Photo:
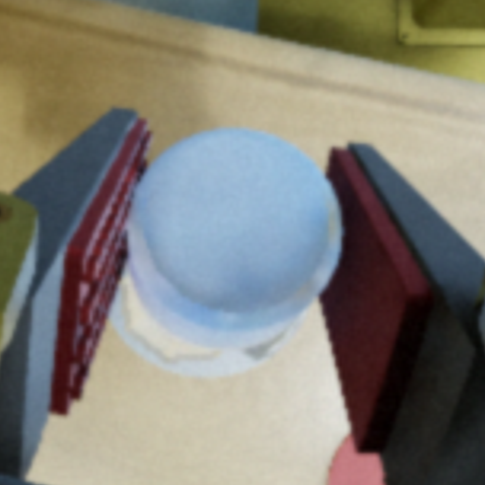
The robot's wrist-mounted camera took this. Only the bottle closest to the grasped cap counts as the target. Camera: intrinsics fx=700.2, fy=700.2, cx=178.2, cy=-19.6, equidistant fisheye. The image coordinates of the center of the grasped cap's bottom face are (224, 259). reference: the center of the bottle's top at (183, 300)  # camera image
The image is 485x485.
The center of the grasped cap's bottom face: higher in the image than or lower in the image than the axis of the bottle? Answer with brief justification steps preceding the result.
Leading end at (224, 259), bottle at (183, 300)
Gap along the axis ≈ 16.9 mm
Pushed straight on, it lands at (227, 252)
Its miss has a component of 48.1 px toward the top of the picture
Scale that way ≈ 5.01 px/mm
Offset = 48.1 / 5.01 = 9.6 mm
So: Higher

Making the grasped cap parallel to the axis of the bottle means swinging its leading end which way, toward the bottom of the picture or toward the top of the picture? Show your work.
Leading end at (224, 259)
20 mm back along its center line: (235, 226)
If it were straight, that would be at (218, 271)
The difference has a component of 43.8 px toward the top of the picture
At about 6.85 px/mm, that's 43.8 / 6.85 = 6.4 mm
Its tail end leans asin(6.4 / 20) = 19° that way, so its leading end points toward the bottom of the picture
So: Up

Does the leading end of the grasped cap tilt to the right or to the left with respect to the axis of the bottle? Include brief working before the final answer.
Leading end at (224, 259)
20 mm back along its center line: (235, 226)
If it were straight, that would be at (218, 271)
The difference has a component of 17.2 px to the right
At about 7.03 px/mm, that's 17.2 / 7.03 = 2.4 mm
Its tail end leans asin(2.4 / 20) = 7° that way, so its leading end points to the left
So: Left

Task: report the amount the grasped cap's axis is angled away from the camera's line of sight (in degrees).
15°

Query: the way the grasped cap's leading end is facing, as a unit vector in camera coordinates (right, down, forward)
[-0.03, 0.60, 0.80]
